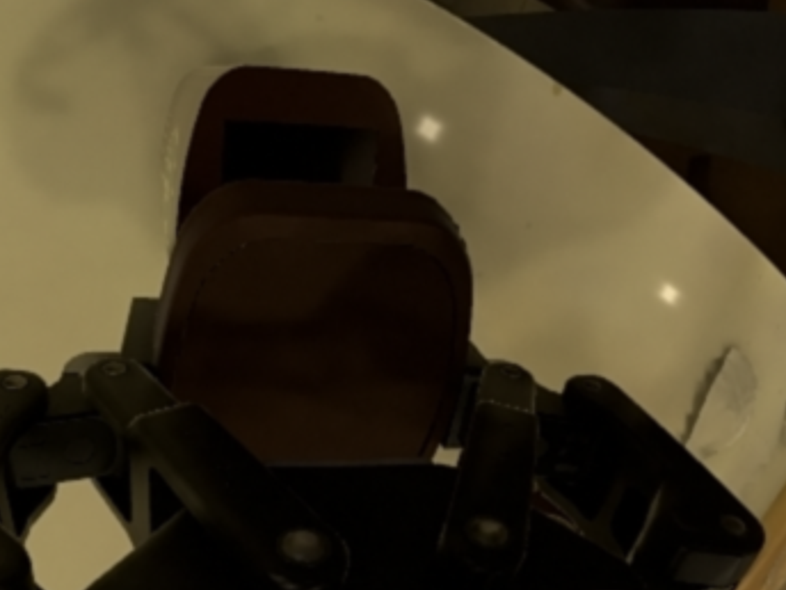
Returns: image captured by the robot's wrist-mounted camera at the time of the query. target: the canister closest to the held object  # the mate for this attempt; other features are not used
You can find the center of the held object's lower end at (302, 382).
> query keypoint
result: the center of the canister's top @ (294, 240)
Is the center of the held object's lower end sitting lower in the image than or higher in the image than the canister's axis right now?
Lower
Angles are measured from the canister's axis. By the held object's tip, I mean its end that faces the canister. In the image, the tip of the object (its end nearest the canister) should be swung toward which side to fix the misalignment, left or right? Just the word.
left
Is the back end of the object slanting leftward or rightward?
It slants leftward.
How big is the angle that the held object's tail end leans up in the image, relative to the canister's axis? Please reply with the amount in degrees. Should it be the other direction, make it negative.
-10
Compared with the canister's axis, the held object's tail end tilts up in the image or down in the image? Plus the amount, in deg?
Down, 10 degrees
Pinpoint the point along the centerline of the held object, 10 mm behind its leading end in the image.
(309, 410)
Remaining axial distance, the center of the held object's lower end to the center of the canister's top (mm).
35.0 mm
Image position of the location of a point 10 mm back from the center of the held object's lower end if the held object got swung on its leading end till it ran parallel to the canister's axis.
(314, 403)
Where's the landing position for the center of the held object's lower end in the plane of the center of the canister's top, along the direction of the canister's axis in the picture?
(271, 323)
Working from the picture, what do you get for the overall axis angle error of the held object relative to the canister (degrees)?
11 degrees
